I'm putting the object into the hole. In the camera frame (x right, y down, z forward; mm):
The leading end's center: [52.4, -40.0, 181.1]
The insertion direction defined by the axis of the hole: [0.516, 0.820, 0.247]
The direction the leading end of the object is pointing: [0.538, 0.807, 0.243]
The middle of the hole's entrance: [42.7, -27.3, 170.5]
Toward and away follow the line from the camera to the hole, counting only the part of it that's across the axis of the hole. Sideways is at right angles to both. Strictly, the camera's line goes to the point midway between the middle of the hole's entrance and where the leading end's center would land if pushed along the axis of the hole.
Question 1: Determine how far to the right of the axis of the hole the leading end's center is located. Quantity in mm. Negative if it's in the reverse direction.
+10.4

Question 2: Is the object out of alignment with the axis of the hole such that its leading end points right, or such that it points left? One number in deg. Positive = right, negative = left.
+1

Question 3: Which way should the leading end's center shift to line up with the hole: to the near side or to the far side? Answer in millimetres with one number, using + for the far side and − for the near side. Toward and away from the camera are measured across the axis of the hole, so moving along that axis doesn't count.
-15.9
